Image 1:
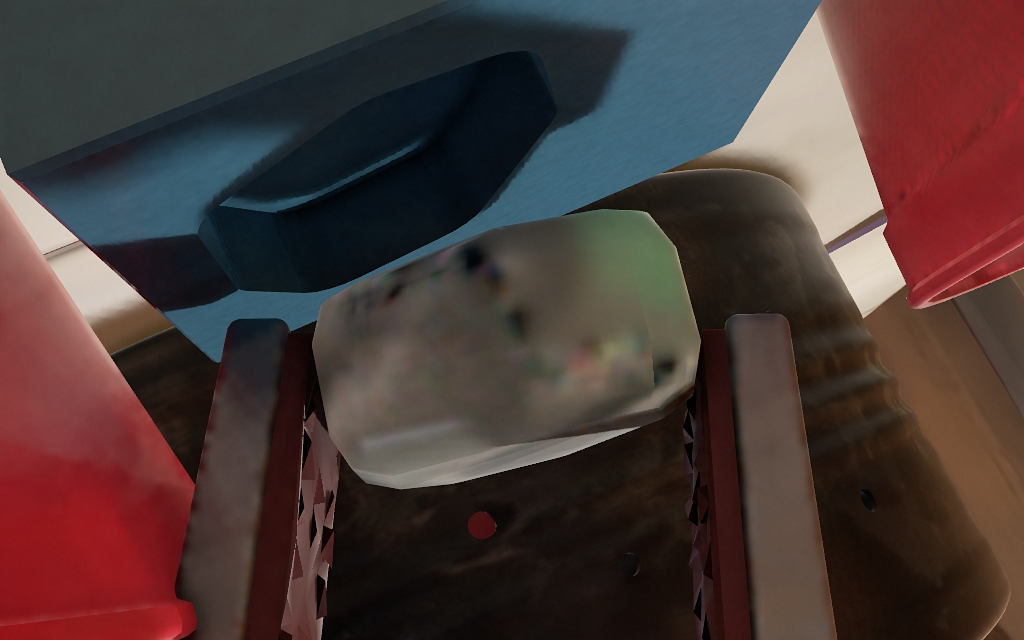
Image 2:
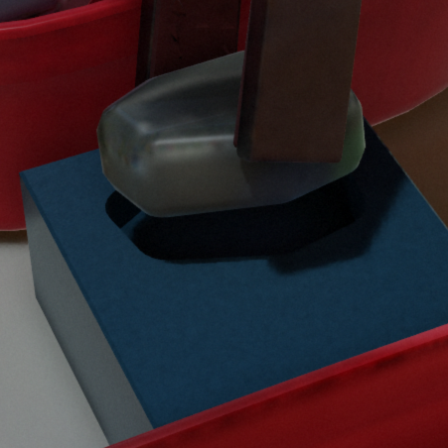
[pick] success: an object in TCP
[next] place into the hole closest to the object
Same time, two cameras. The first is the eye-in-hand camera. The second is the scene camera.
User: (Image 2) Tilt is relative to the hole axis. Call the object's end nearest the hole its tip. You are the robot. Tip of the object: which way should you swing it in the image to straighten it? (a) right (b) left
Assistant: b

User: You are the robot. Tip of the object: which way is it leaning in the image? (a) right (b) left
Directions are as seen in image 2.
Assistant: a

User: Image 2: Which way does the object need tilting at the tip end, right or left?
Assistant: Left

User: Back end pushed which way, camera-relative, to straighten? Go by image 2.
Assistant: Toward the camera.

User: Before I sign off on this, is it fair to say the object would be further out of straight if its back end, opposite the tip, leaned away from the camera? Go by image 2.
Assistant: Yes

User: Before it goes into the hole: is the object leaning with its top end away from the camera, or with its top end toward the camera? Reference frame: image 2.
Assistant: away

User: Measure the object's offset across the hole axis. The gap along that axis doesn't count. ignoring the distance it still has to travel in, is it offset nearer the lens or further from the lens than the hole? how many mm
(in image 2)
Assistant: nearer the lens, 5.5 mm

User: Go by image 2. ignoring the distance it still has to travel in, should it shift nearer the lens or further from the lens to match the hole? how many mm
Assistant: further from the lens, 5.5 mm
